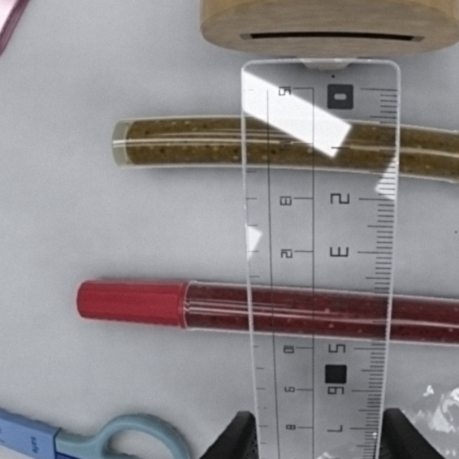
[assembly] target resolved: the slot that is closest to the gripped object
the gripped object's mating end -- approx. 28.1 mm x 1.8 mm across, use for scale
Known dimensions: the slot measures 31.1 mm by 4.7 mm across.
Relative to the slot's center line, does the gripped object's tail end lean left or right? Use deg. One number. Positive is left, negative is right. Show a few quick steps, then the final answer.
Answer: Leading end at (320, 58)
50 mm back along its center line: (319, 321)
If it were straight, that would be at (320, 322)
The difference has a component of 1.2 px left
At about 5.05 px/mm, that's 1.2 / 5.05 = 0.2 mm
Its tail end leans asin(0.2 / 50) = 0° that way
Answer: 0
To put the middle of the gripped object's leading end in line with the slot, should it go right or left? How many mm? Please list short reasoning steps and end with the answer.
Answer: Leading end at (320, 58), slot at (332, 34)
Gap along the axis ≈ 6.4 mm
Pushed straight in, it lands at (320, 25)
Its miss has a component of 12.3 px left
Scale that way ≈ 5.48 px/mm
Offset = 12.3 / 5.48 = 2.2 mm
Answer: Right, 2.2 mm
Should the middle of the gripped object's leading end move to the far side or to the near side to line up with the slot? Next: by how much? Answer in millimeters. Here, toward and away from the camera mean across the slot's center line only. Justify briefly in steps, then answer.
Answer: Leading end at (320, 58), slot at (332, 34)
Gap along the axis ≈ 6.4 mm
Pushed straight in, it lands at (320, 25)
Its miss has a component of 8.9 px to the near side
Scale that way ≈ 1.24 px/mm
Offset = 8.9 / 1.24 = 7.2 mm
Answer: Far side, 7.2 mm
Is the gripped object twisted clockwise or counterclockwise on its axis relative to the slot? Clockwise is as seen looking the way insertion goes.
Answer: Counterclockwise
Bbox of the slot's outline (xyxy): [249, 33, 415, 40]
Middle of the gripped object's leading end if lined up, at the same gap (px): (332, 65)
